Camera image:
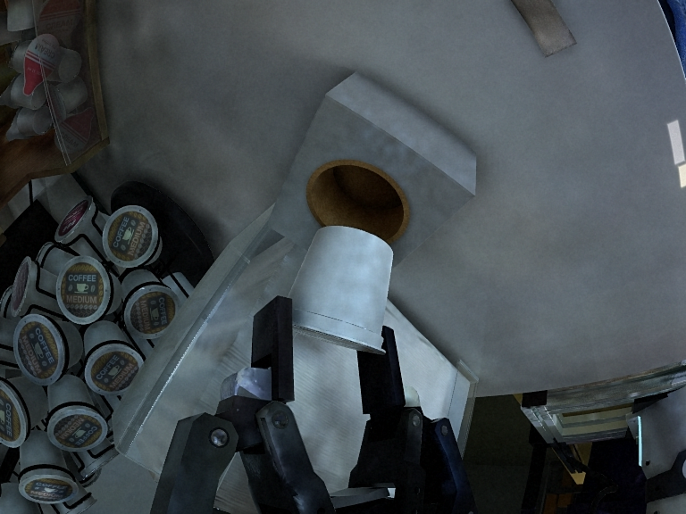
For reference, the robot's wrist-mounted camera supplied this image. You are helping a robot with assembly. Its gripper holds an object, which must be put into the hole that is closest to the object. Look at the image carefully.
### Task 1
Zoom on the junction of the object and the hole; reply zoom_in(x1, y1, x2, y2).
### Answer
zoom_in(250, 120, 540, 410)
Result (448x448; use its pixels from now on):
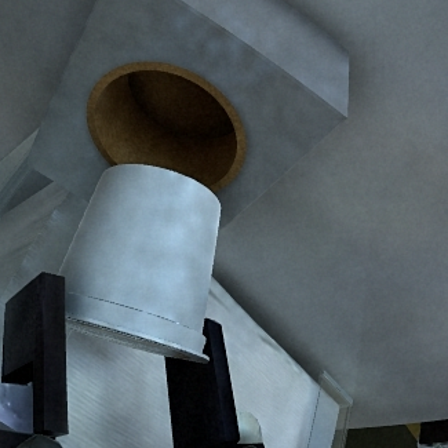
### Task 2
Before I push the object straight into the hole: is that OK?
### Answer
No. Swing the object's tail end 9 degrees left and 20 degrees to the near side, pivoting on its leading end. Move the object 6.9 mm left and 13.9 mm to the near side. Then slide it straight in.
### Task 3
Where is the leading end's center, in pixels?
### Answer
(161, 192)
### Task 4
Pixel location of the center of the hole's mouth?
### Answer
(163, 135)
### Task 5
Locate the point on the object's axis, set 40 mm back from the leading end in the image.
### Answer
(123, 322)
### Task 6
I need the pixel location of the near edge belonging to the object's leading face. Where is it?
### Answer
(178, 171)
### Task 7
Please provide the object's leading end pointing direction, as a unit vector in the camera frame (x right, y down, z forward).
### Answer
[0.27, -0.91, 0.32]
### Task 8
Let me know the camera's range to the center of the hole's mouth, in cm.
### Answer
14.1 cm
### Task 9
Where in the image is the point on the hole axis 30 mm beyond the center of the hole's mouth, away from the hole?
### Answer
(124, 208)
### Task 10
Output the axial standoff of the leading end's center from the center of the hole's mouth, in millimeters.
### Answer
7.5 mm
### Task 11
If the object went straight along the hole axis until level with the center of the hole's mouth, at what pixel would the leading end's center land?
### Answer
(168, 176)
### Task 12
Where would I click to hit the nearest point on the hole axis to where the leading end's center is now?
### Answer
(154, 151)
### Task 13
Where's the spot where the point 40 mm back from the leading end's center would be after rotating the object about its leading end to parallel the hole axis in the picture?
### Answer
(109, 301)
